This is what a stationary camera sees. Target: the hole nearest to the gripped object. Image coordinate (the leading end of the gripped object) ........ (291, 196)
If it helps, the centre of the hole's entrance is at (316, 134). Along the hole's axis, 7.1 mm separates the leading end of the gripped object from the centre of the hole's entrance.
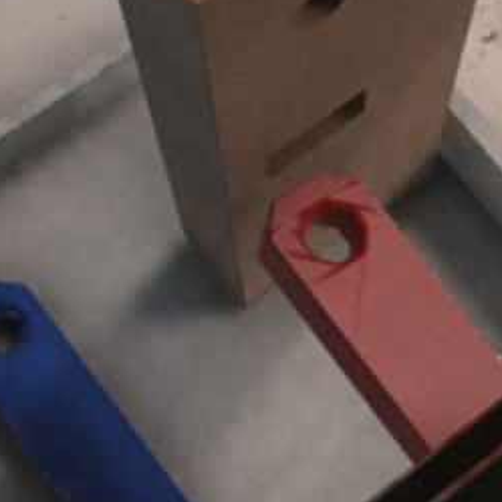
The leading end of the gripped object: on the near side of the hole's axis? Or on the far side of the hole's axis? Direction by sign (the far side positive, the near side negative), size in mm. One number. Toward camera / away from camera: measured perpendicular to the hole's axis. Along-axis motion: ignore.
-5.0
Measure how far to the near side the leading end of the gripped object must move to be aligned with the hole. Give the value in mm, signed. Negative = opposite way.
-5.0
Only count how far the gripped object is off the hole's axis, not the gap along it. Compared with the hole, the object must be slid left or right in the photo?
Right
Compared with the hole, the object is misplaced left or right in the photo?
Left
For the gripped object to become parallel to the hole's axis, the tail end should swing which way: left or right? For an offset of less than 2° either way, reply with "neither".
neither
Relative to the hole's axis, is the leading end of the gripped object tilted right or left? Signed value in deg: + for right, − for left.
1
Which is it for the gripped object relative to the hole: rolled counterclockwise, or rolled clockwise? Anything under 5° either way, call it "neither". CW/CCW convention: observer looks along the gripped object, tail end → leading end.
clockwise
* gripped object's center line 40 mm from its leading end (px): (438, 386)
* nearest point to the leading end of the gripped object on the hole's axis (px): (341, 165)
